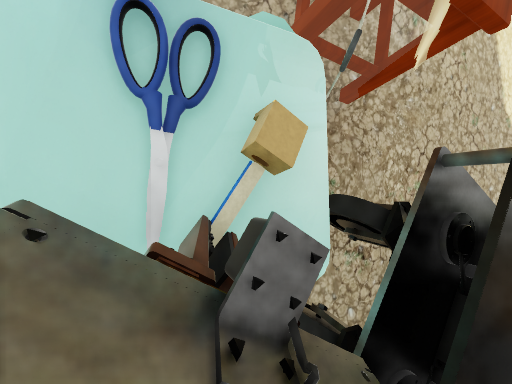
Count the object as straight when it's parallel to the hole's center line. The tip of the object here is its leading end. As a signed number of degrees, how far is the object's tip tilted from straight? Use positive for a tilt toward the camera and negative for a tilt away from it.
+15.9°
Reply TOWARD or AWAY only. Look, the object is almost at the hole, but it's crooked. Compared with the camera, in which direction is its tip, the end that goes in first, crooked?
TOWARD
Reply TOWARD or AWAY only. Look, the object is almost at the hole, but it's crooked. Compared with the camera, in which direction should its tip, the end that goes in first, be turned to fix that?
AWAY
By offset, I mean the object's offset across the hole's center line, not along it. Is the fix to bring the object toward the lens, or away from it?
Toward the lens, 3.4 mm.
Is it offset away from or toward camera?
Away
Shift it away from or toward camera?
Toward
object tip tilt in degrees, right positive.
8.0
